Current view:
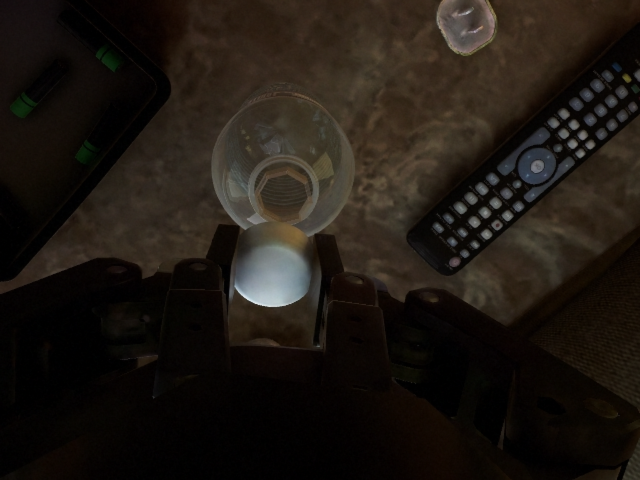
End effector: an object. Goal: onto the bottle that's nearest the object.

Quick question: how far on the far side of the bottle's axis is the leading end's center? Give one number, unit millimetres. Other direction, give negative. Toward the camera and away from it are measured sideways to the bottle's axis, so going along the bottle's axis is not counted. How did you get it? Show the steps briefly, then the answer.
Leading end at [273, 256], bottle at [283, 199]
Gap along the axis ≈ 31.0 mm
Pushed straight on, it lands at [275, 227]
Its miss has a component of 29.0 px away from the camera
Scale that way ≈ 2.59 px/mm
Offset = 29.0 / 2.59 = 11.2 mm
So: 11.2
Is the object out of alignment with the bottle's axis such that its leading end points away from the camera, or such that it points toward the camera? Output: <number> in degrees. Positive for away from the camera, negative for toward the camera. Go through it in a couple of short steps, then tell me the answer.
Leading end at [273, 256]
10 mm back along its center line: [272, 274]
If it were straight, that would be at [273, 267]
The difference has a component of 7.5 px away from the camera
At about 3.02 px/mm, that's 7.5 / 3.02 = 2.5 mm
Its tail end leans asin(2.5 / 10) = 14° that way, so its leading end points toward the camera
So: -14
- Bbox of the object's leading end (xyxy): [232, 220, 315, 289]
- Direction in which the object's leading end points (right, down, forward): [-0.03, -0.54, 0.84]
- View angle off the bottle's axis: 14°
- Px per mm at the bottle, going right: 2.7
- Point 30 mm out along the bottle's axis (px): [284, 222]
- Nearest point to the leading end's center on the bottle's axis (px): [284, 223]
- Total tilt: 14°
